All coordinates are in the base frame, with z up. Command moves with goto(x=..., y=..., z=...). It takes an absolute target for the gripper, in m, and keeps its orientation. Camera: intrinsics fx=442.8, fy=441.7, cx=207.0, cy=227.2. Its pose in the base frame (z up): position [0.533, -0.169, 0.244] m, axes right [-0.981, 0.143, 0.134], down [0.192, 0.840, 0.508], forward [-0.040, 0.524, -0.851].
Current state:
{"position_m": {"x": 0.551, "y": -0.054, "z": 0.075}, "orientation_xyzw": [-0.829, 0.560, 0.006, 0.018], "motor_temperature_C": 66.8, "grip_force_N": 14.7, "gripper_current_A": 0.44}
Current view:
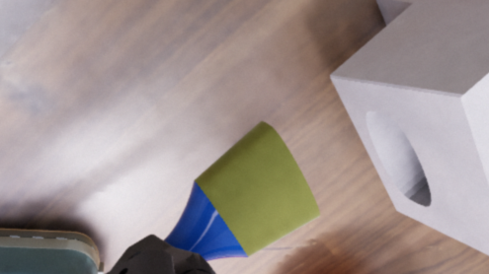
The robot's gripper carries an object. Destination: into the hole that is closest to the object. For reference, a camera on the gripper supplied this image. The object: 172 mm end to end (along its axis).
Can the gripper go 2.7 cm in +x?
goto(x=0.578, y=-0.054, z=0.075)
